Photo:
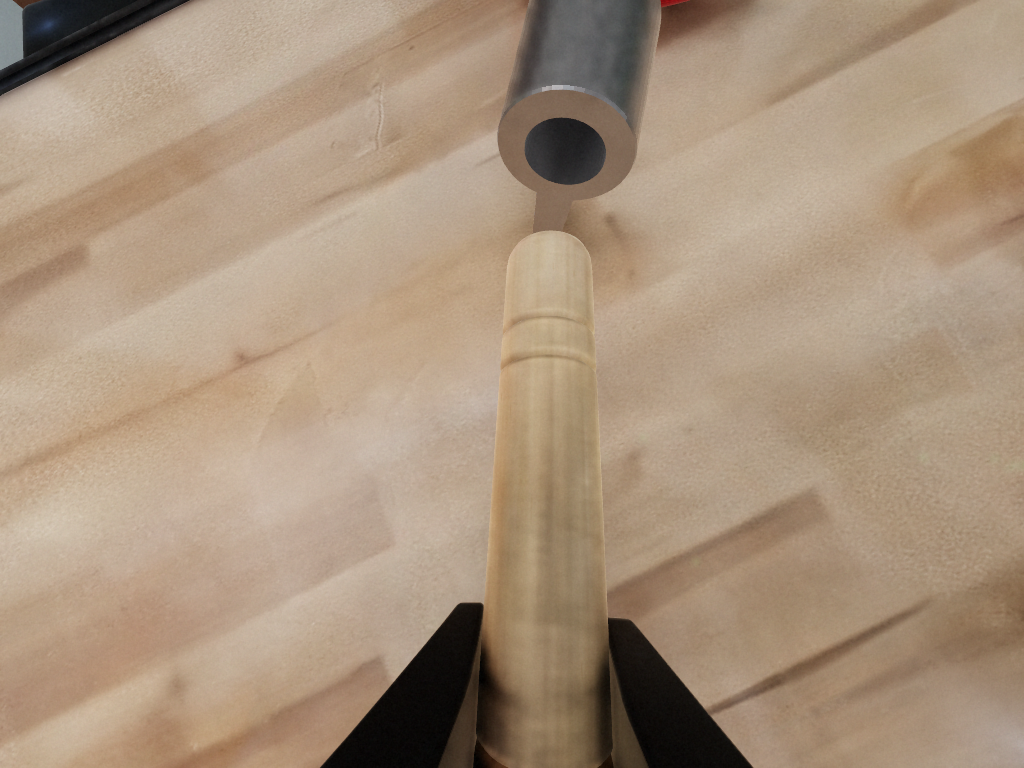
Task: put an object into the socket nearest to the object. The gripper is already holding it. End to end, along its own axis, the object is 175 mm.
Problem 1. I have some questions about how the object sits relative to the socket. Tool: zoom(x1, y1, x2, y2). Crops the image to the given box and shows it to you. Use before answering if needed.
zoom(180, 0, 800, 620)
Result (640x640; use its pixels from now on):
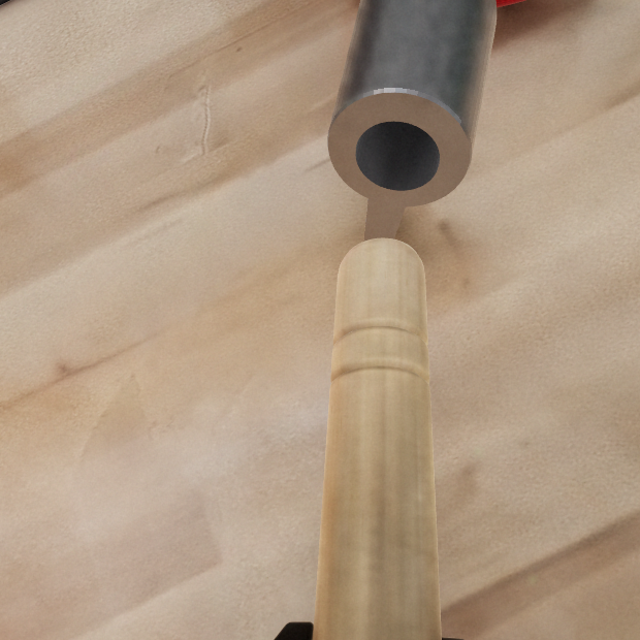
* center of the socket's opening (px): (396, 159)
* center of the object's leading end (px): (381, 260)
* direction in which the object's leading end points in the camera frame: [0.05, -0.93, 0.36]
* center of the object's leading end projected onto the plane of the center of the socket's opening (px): (404, 151)

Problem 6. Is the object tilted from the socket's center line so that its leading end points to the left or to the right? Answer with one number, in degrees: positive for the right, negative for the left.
-9

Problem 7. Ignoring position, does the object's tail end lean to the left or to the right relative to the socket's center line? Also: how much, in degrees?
right, 9 degrees

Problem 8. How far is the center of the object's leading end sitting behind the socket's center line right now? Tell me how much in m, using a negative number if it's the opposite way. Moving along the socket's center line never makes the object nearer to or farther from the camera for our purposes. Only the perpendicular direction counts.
-0.0024

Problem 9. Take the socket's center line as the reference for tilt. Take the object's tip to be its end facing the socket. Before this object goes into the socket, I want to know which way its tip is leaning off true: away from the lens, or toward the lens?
Away from the lens

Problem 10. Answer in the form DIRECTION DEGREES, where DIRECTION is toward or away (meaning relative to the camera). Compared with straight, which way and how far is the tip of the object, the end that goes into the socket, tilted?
away 13
